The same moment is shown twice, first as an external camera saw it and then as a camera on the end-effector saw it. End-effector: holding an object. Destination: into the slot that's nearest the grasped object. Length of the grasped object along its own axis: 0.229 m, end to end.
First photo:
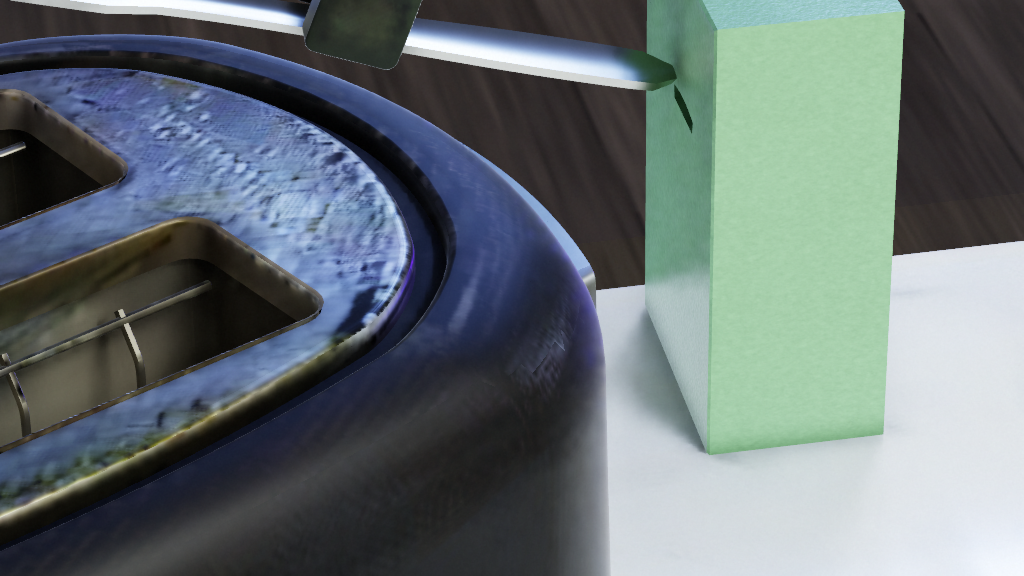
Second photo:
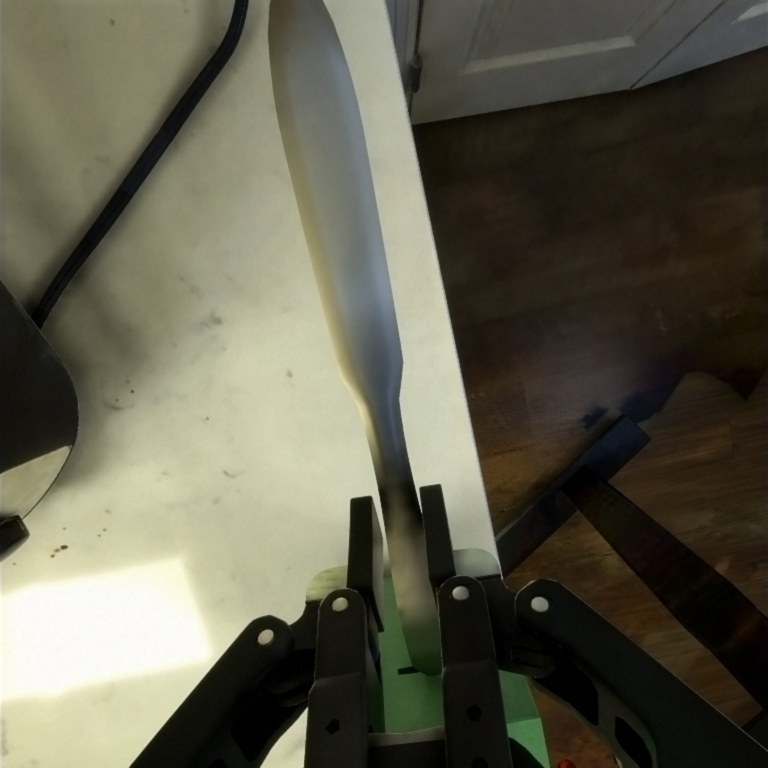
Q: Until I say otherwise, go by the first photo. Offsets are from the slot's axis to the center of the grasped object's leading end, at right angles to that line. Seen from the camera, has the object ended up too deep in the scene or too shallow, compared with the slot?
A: Too deep

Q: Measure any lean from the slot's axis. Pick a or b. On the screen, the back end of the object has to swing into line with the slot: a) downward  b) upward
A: a

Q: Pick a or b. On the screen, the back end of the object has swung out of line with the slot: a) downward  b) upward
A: b

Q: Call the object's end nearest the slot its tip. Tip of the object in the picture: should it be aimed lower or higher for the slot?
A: higher

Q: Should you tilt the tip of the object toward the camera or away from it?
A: toward

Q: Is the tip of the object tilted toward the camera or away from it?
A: away

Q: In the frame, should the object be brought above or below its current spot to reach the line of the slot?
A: Below

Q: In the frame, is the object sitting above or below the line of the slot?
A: Above
